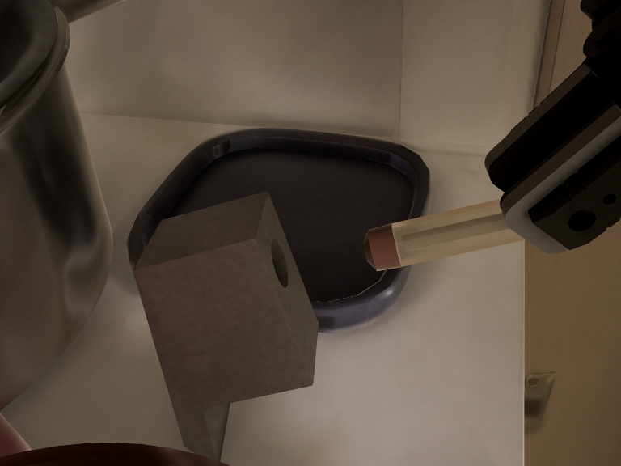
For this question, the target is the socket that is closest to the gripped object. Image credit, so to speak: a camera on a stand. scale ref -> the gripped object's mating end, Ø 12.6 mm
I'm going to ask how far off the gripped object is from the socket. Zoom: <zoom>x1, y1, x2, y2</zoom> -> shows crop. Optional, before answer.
<zoom>200, 96, 570, 466</zoom>
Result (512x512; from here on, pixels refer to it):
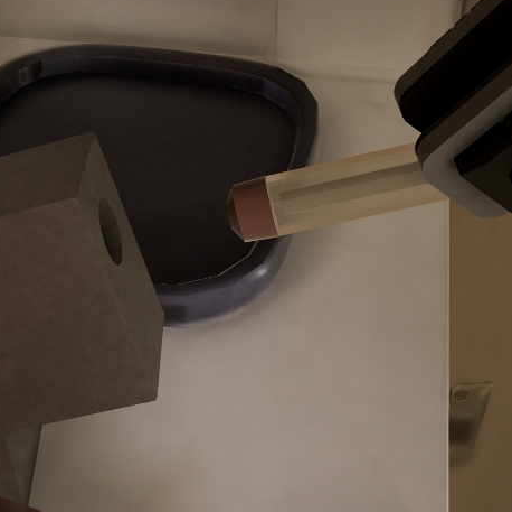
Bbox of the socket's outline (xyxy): [98, 198, 122, 264]
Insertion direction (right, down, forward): [-0.95, 0.25, 0.20]
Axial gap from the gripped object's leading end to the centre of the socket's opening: 25 mm
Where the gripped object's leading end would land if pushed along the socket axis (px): (115, 244)
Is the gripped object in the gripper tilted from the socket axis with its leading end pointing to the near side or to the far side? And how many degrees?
Near side, 1.5°
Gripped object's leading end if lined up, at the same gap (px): (225, 202)
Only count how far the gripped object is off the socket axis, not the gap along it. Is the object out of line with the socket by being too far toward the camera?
No
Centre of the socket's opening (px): (110, 231)
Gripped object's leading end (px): (229, 215)
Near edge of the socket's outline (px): (101, 233)
